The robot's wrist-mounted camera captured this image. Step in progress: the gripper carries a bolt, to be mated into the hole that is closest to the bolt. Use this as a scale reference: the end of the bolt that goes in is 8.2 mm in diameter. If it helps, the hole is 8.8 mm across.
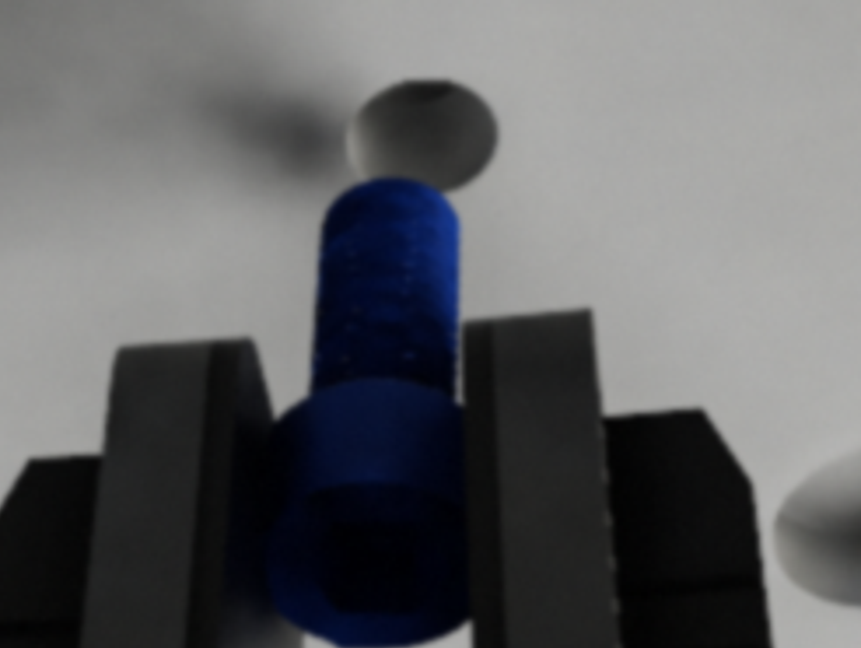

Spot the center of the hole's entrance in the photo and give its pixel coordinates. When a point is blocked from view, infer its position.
[422, 140]
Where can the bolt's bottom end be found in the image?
[390, 229]
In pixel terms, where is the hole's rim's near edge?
[416, 81]
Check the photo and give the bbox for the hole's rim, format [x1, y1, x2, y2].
[349, 81, 495, 196]
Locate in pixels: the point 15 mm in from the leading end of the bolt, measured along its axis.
[383, 398]
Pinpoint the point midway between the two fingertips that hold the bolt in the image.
[375, 538]
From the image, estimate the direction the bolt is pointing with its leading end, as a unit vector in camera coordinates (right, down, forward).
[0.06, -0.67, 0.74]
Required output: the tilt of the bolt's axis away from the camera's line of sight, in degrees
39°
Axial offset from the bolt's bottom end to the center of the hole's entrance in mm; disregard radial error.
6.0 mm
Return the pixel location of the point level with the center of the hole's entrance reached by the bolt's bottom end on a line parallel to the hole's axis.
[383, 165]
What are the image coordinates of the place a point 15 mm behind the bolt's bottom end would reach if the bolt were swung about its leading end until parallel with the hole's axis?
[408, 404]
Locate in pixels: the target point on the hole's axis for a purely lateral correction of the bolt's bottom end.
[430, 203]
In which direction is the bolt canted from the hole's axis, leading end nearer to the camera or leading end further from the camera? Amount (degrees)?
Further, 2°
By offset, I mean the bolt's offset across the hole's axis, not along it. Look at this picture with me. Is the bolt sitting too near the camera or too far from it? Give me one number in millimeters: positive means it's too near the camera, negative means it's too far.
-1.6 mm
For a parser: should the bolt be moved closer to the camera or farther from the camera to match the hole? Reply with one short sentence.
It should be moved closer to the camera.
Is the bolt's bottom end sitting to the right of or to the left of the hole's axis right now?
Left
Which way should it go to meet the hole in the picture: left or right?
Right
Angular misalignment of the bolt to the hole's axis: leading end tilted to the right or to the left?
Right
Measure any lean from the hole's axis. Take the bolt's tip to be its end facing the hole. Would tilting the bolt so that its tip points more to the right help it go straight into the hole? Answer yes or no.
no
